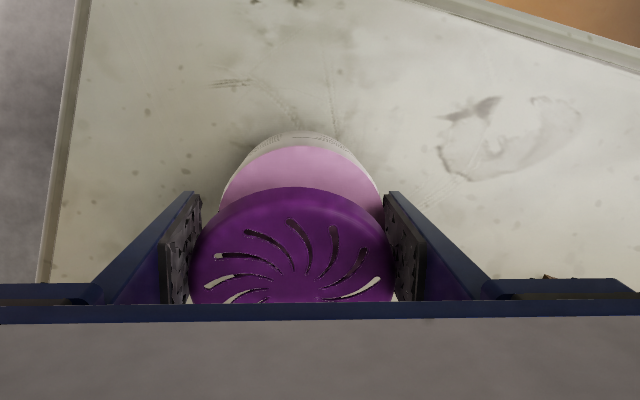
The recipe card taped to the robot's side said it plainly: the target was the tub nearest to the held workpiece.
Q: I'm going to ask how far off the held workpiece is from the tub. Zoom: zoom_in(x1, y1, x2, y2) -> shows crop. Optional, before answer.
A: zoom_in(90, 50, 440, 400)
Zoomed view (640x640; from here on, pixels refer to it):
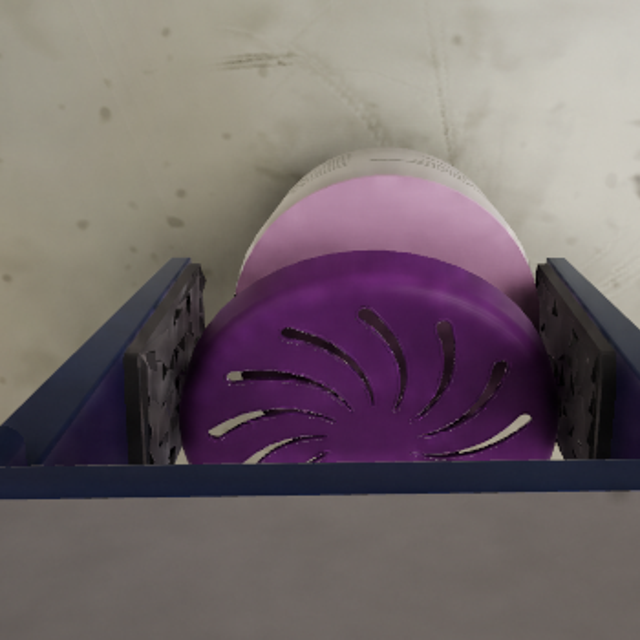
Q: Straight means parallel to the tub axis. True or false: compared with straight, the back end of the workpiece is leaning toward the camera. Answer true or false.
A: false
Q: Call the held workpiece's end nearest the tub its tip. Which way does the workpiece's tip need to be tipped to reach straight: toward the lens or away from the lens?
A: Away from the lens, by 17.5°.
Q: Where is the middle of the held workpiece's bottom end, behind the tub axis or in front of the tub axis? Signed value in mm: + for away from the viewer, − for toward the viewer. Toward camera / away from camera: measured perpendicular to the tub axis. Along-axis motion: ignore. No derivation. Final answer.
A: 9
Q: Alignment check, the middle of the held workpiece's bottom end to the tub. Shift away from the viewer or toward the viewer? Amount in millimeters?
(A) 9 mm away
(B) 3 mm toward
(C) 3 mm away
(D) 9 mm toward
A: D
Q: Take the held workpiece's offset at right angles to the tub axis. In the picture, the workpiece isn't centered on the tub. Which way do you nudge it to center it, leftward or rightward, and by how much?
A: Rightward, 3 mm
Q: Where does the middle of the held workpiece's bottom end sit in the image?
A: [371, 407]
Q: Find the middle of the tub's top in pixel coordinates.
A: [387, 329]
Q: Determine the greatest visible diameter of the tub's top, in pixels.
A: 311
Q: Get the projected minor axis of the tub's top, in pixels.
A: 291
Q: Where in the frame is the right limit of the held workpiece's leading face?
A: [553, 404]
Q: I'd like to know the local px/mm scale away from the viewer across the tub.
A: 5.2
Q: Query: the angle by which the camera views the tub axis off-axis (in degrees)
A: 18.4
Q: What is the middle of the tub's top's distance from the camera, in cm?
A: 17.2 cm
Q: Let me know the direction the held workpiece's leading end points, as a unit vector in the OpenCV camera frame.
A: [-0.05, -0.54, 0.84]
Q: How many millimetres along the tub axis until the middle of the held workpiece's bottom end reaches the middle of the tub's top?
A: 15 mm
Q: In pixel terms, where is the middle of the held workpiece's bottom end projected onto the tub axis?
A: [387, 357]
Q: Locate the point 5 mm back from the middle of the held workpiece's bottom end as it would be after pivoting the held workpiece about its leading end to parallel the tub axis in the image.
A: [371, 419]
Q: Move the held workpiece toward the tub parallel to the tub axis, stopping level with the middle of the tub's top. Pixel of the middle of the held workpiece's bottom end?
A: [372, 374]
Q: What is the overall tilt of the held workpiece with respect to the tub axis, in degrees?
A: 17.5
